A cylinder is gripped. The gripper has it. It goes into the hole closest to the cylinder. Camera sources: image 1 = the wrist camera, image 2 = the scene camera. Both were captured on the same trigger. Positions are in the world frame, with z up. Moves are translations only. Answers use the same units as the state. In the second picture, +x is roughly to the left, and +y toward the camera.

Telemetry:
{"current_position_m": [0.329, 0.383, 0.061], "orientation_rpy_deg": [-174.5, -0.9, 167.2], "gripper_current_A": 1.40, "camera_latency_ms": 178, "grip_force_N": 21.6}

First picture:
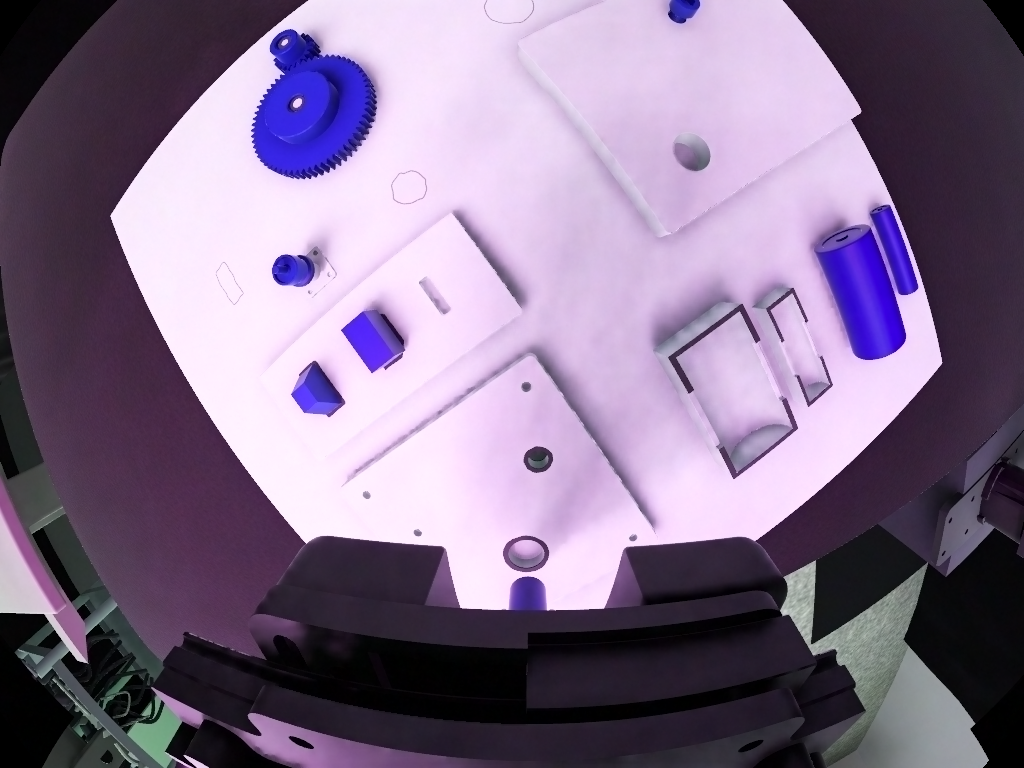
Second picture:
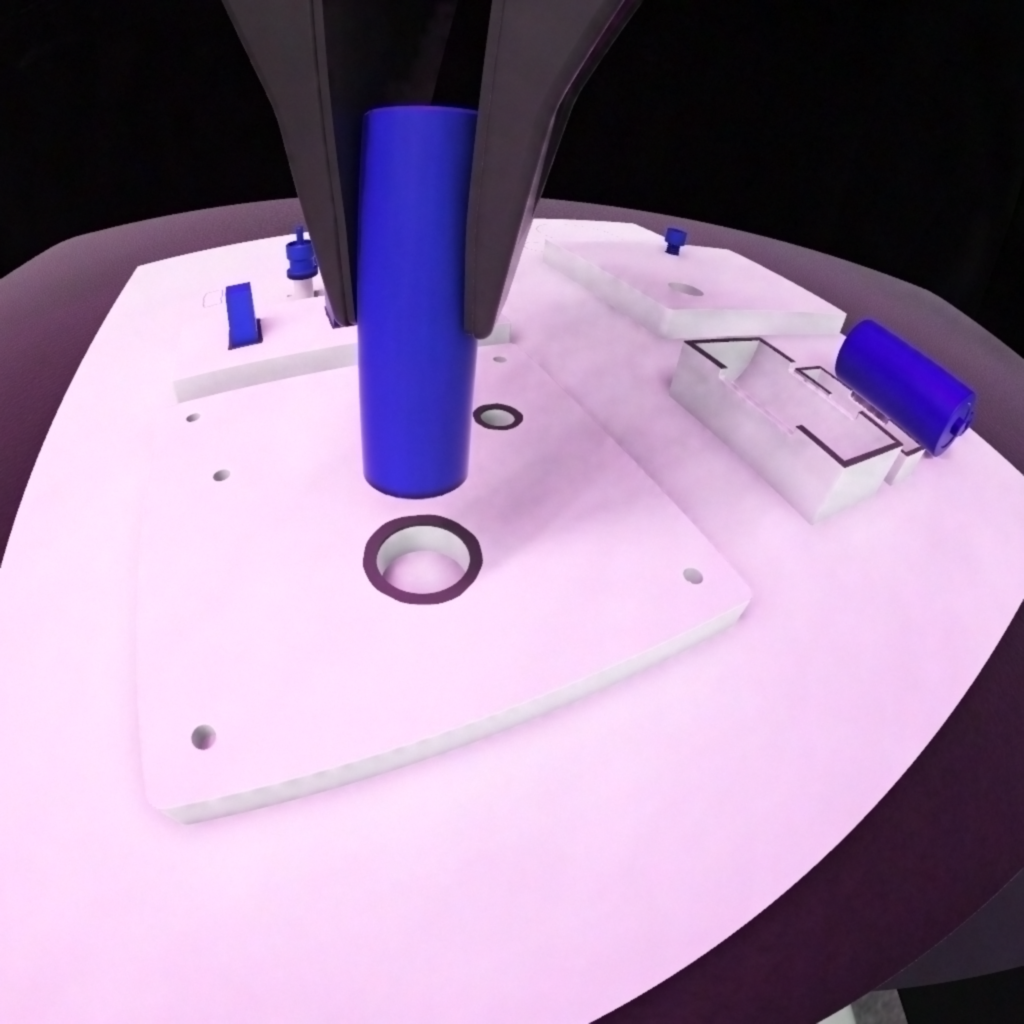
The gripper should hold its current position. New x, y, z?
[0.329, 0.383, 0.061]
